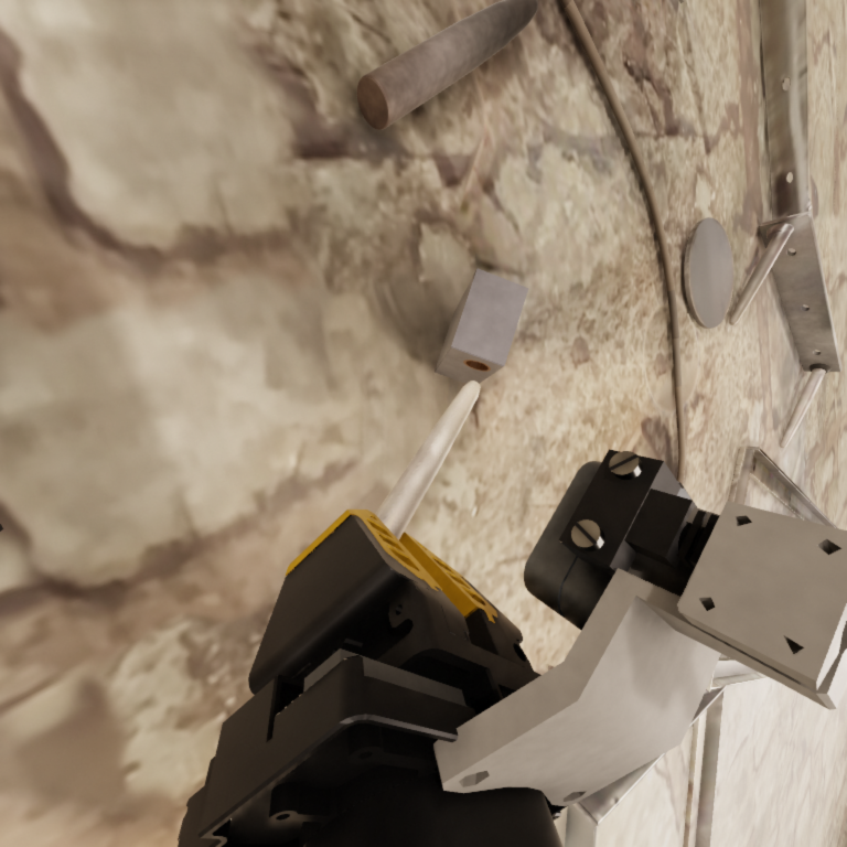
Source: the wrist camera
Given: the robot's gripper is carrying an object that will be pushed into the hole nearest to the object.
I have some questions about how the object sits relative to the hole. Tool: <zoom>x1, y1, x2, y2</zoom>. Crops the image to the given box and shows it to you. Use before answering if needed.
<zoom>400, 360, 520, 480</zoom>
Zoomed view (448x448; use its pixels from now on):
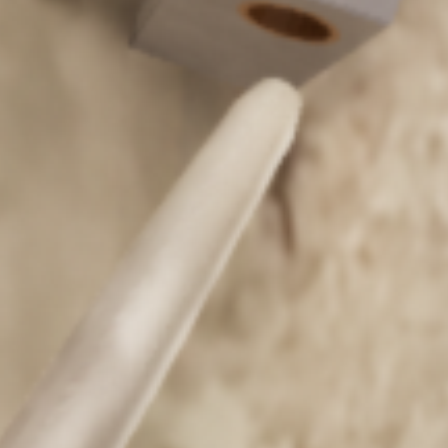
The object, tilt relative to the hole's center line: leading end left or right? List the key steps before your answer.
Leading end at [283, 88]
50 mm back along its center line: [91, 393]
If it were straight, that would be at [171, 435]
The difference has a component of 87.8 px left
At about 7.65 px/mm, that's 87.8 / 7.65 = 11.5 mm
Its back end leans asin(11.5 / 50) = 13° that way, so its leading end points right
Final answer: right
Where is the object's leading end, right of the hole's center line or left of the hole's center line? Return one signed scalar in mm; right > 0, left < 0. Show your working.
Leading end at [283, 88], hole at [288, 22]
Gap along the axis ≈ 10.1 mm
Pushed straight in, it lands at [305, 21]
Its miss has a component of 15.3 px right
Scale that way ≈ 7.22 px/mm
Offset = 15.3 / 7.22 = 2.1 mm
Final answer: +2.1
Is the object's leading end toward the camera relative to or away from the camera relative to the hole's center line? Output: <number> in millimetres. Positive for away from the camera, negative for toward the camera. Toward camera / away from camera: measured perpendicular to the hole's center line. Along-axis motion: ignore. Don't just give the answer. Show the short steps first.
Leading end at [283, 88], hole at [288, 22]
Gap along the axis ≈ 10.1 mm
Pushed straight in, it lands at [305, 21]
Its miss has a component of 6.4 px toward the camera
Scale that way ≈ 2.19 px/mm
Offset = 6.4 / 2.19 = 2.9 mm
Final answer: -2.9
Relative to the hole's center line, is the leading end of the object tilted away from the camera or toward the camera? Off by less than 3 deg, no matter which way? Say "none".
away
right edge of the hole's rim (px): [331, 35]
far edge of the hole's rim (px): [284, 35]
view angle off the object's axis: 67 deg
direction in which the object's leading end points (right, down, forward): [0.53, -0.82, 0.23]
